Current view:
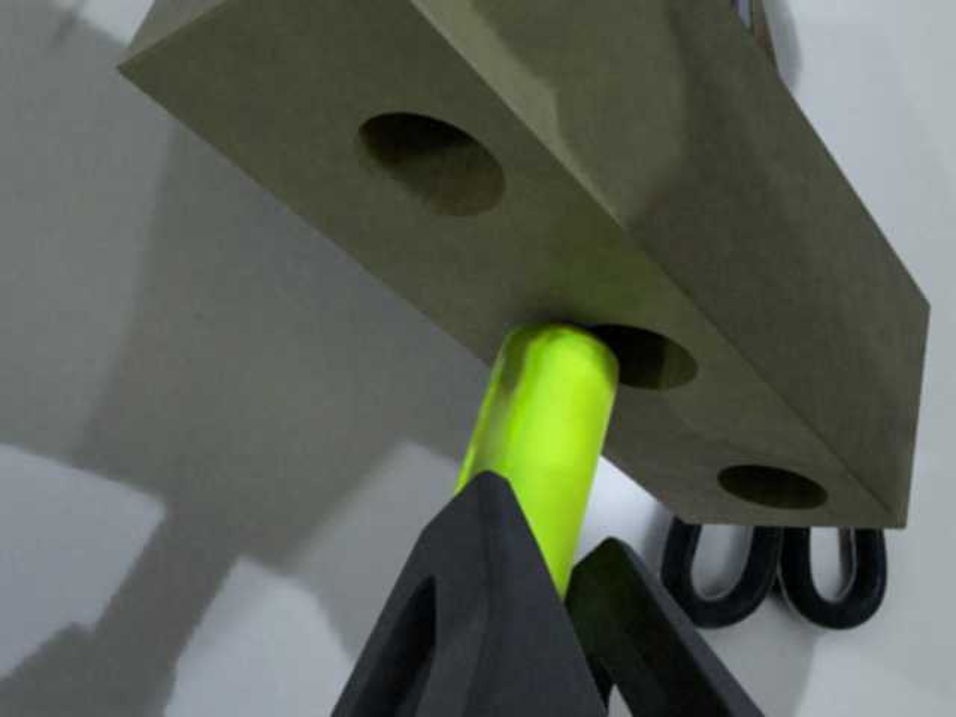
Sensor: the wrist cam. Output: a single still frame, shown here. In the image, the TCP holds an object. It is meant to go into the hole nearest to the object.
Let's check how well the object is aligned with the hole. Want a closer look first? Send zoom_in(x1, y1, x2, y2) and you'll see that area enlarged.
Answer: zoom_in(390, 220, 790, 620)
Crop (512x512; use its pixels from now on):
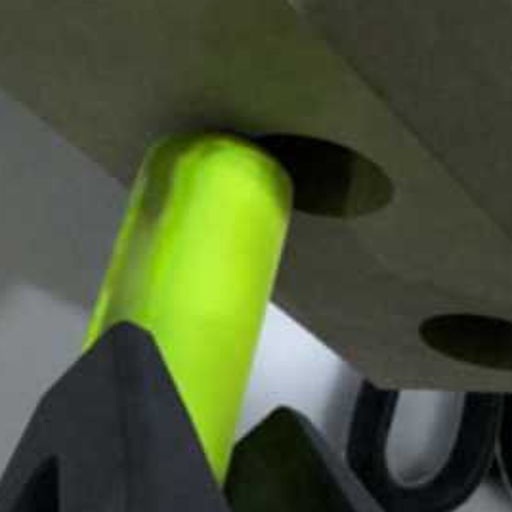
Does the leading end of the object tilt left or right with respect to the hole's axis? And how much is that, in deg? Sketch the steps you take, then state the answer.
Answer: Leading end at [220, 170]
20 mm back along its center line: [175, 326]
If it were straight, that would be at [174, 333]
The difference has a component of 0.3 px right
At about 9.52 px/mm, that's 0.3 / 9.52 = 0.0 mm
Its back end leans asin(0.0 / 20) = 0° that way
So: 0°
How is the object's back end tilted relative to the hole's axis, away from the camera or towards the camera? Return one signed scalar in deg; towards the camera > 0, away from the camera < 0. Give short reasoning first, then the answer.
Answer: Leading end at [220, 170]
20 mm back along its center line: [175, 326]
If it were straight, that would be at [174, 333]
The difference has a component of 6.1 px towards the camera
At about 3.12 px/mm, that's 6.1 / 3.12 = 2.0 mm
Its back end leans asin(2.0 / 20) = 6° that way, so its leading end points away from the camera
So: +6
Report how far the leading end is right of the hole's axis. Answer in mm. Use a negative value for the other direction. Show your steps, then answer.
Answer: Leading end at [220, 170], hole at [310, 177]
Gap along the axis ≈ 2.2 mm
Pushed straight in, it lands at [225, 154]
Its miss has a component of 88.3 px left
Scale that way ≈ 8.92 px/mm
Offset = 88.3 / 8.92 = 9.9 mm
So: -9.9
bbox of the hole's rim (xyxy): [230, 133, 394, 217]
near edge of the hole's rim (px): [323, 139]
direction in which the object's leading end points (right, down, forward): [0.28, -0.82, 0.50]
